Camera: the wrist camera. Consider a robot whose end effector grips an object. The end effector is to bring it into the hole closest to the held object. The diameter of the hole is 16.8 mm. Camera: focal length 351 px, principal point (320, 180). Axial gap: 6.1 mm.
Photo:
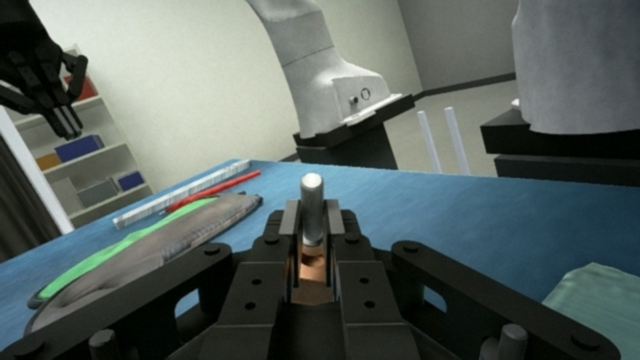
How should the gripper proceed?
Tilt the object's back end 12 deg to the far side, pivoting on its leading end. Shift the object 1.9 mm to the near side. Then push it straight in.
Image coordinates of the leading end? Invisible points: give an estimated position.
(313, 243)
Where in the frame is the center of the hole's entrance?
(313, 253)
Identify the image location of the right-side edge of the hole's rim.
(329, 253)
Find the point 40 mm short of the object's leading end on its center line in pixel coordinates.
(312, 194)
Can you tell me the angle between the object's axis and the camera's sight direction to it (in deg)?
31 deg
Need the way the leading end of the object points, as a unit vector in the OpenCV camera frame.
[0.00, 0.65, 0.76]
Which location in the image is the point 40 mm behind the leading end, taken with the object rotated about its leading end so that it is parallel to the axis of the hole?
(312, 181)
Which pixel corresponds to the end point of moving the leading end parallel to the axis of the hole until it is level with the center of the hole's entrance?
(313, 251)
